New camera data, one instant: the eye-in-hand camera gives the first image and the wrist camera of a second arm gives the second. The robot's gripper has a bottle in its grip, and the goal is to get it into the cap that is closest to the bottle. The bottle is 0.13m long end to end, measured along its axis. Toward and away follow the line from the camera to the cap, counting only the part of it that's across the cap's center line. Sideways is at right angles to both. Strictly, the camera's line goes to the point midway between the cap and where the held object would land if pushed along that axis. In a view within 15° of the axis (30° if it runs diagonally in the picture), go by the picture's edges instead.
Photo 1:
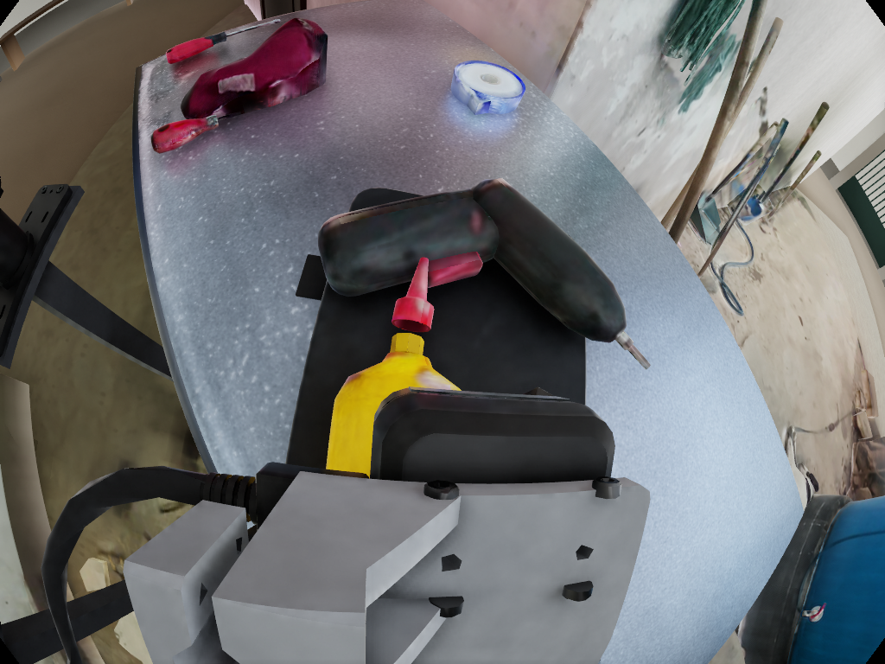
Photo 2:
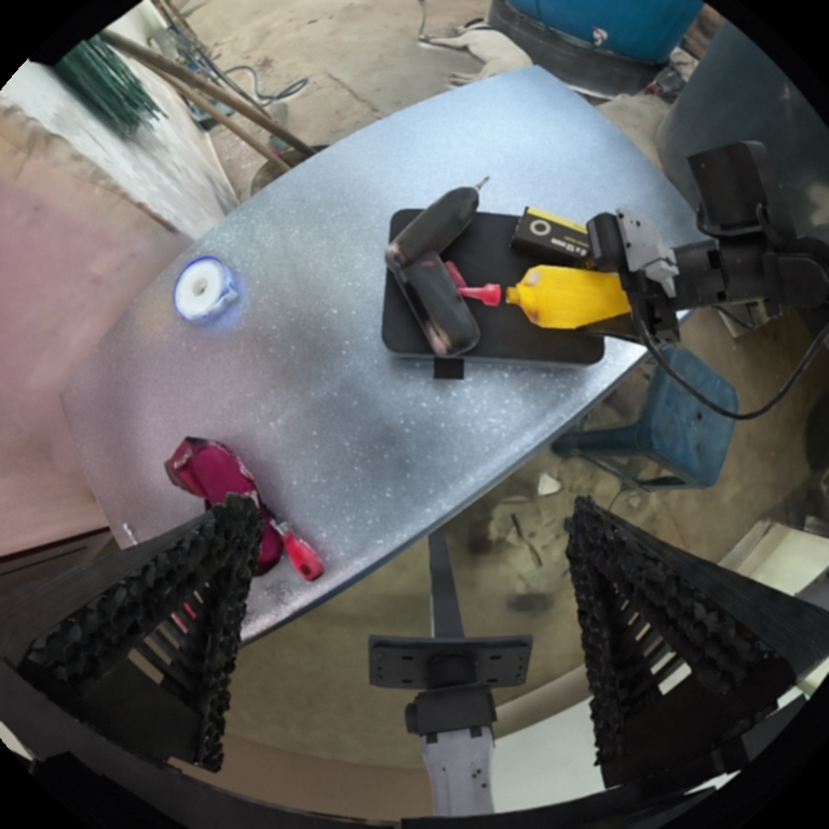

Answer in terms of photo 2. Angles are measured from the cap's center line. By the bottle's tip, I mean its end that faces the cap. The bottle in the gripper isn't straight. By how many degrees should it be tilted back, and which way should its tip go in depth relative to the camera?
5°, tip toward the camera

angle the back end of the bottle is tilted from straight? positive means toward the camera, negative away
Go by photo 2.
+5°

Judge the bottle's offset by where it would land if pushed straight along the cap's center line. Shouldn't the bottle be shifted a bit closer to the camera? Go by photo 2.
No

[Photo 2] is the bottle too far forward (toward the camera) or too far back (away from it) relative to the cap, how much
too far forward, 5.2 mm

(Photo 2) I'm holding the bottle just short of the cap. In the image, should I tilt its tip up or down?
Up

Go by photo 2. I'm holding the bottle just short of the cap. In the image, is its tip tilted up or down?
Down

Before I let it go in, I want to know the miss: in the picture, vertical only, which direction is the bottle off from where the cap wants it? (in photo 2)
Up

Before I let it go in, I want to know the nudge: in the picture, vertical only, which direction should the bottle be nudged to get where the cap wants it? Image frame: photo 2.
Down

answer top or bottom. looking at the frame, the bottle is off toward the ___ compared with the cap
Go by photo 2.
top
